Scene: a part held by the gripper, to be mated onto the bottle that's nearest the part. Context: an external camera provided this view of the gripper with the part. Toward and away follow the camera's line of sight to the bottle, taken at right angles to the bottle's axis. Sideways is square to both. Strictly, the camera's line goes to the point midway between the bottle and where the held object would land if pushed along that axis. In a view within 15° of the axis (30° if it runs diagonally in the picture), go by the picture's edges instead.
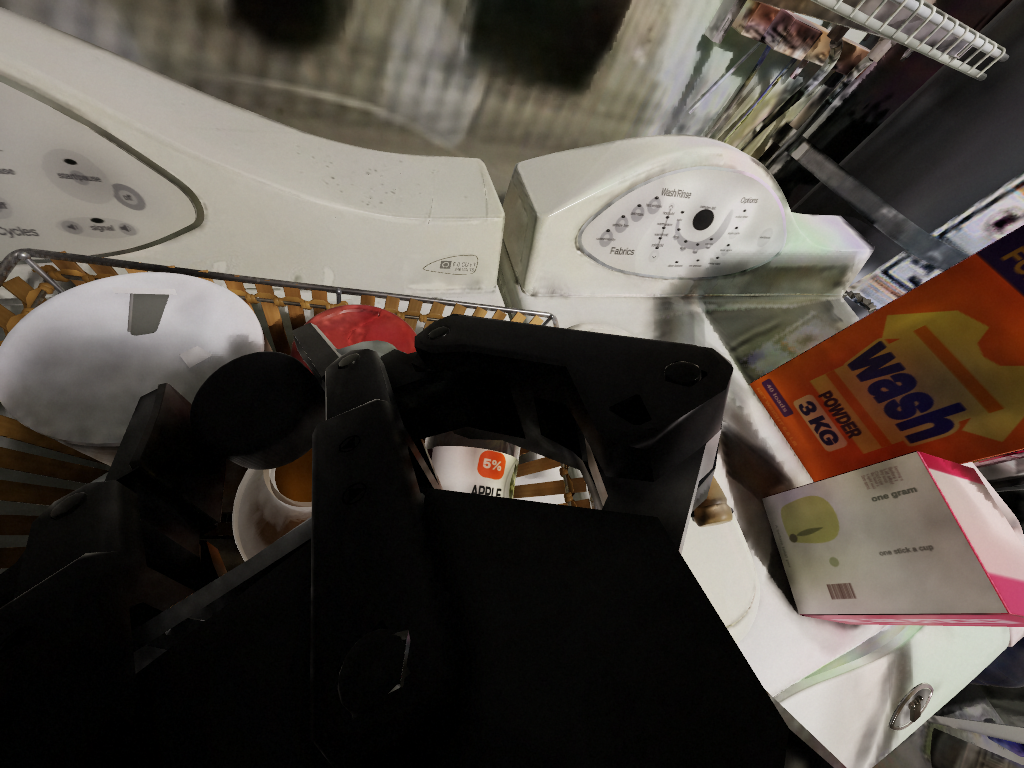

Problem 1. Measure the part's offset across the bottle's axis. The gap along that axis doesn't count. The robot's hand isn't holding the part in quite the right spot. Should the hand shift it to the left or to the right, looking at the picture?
It should shift it to the right.
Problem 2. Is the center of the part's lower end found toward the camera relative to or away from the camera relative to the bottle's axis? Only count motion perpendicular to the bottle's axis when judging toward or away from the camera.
Away
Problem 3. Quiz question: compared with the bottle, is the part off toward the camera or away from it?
Away from it
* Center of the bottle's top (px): (313, 461)
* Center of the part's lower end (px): (278, 418)
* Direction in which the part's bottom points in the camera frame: [-0.06, 0.48, 0.88]
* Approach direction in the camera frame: [-0.30, 0.48, 0.82]
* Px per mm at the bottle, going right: 3.9
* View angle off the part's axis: 36°
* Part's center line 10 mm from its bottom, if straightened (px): (269, 402)
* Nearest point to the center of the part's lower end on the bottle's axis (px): (309, 452)
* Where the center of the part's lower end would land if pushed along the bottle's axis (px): (283, 428)
